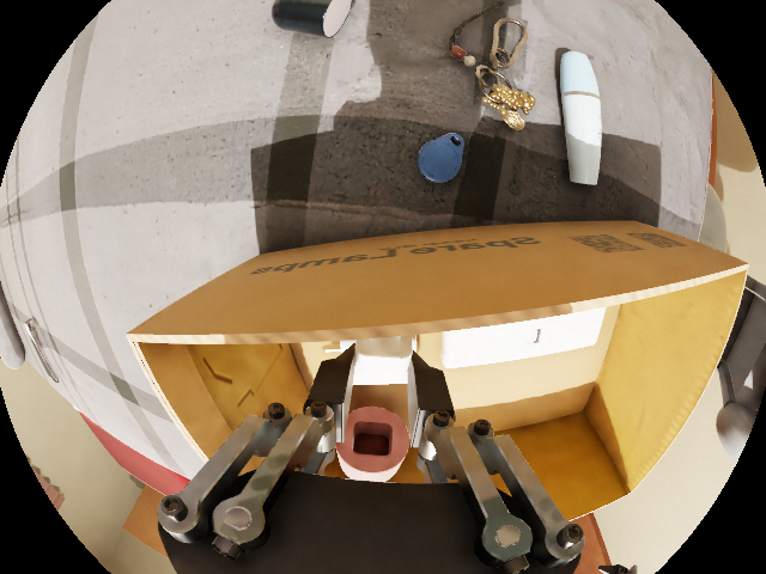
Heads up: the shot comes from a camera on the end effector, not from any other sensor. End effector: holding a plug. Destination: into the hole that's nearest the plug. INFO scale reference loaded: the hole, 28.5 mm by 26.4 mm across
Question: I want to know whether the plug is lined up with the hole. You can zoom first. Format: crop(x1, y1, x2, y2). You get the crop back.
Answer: crop(290, 310, 480, 500)
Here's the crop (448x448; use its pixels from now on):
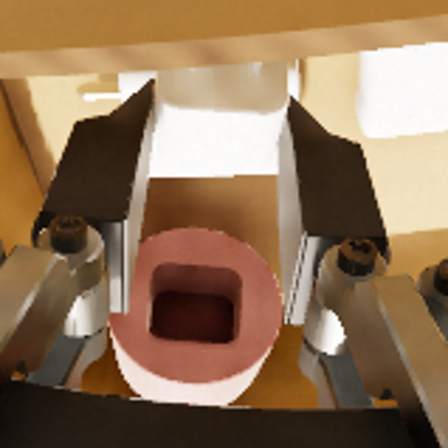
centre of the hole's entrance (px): (194, 302)
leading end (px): (216, 125)
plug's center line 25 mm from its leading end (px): (223, 67)
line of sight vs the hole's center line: 19.8 degrees
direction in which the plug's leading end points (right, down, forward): [-0.05, 0.70, 0.72]
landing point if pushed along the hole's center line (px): (201, 247)
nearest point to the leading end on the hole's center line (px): (209, 196)
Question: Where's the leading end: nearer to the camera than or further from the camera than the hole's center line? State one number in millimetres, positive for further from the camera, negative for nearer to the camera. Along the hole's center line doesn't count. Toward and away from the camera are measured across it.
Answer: 19.7
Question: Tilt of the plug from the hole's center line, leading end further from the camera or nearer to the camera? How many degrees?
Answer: further, 7.3 degrees
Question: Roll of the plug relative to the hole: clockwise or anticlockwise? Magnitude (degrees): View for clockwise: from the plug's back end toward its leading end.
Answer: anticlockwise, 0.6 degrees
